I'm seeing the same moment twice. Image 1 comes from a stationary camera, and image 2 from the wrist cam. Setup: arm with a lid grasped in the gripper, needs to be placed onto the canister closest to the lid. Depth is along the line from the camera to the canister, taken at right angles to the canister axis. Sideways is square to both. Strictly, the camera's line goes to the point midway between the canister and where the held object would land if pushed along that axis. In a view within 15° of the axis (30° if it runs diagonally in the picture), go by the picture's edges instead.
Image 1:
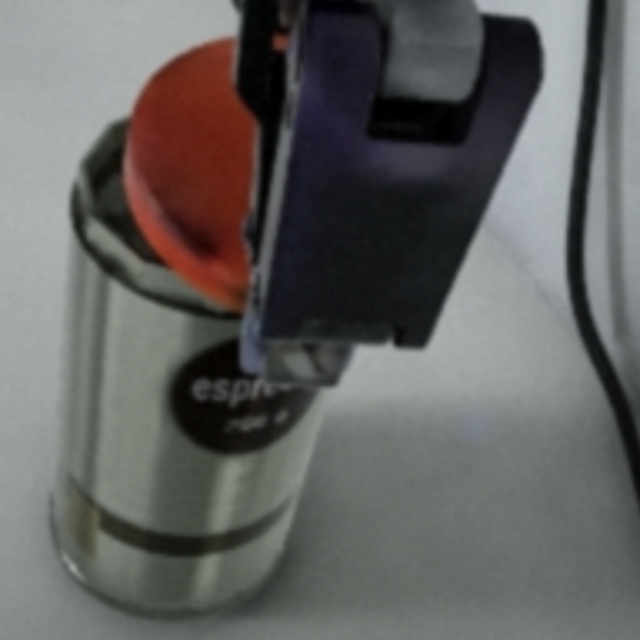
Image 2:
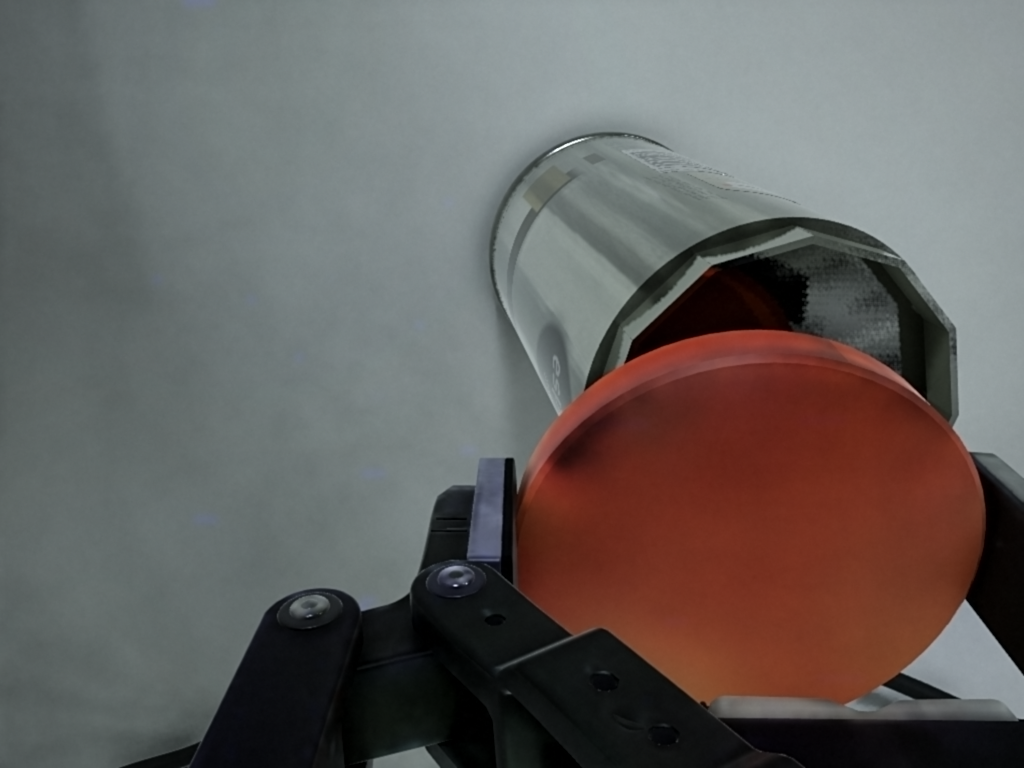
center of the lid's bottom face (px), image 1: [298, 186]
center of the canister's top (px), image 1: [231, 182]
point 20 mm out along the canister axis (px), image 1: [243, 112]
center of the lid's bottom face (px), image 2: [731, 529]
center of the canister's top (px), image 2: [785, 424]
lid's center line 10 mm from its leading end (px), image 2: [744, 566]
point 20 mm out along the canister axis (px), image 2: [840, 476]
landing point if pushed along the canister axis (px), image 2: [705, 494]
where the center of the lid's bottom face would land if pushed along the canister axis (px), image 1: [289, 227]

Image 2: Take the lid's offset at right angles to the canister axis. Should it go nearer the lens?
Yes

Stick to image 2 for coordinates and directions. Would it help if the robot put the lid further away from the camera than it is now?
No
